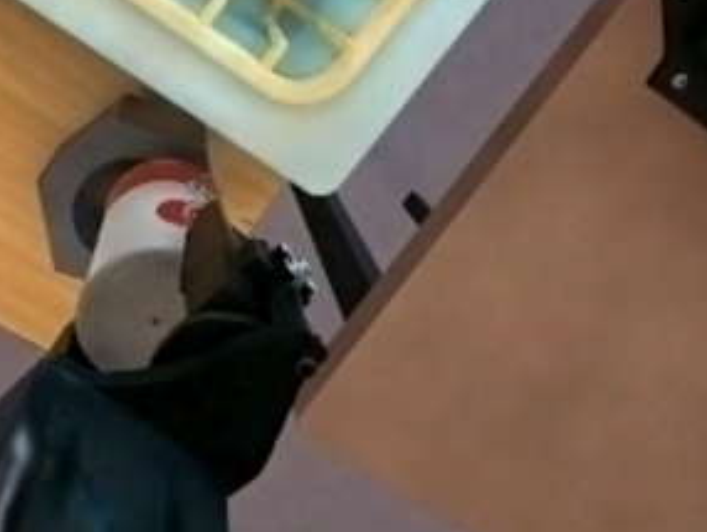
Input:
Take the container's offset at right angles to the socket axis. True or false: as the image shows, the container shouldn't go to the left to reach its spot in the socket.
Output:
False
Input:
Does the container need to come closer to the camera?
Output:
No.
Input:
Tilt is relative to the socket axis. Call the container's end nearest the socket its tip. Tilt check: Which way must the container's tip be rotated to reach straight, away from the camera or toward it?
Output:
The tip must be rotated 4° away from the camera.
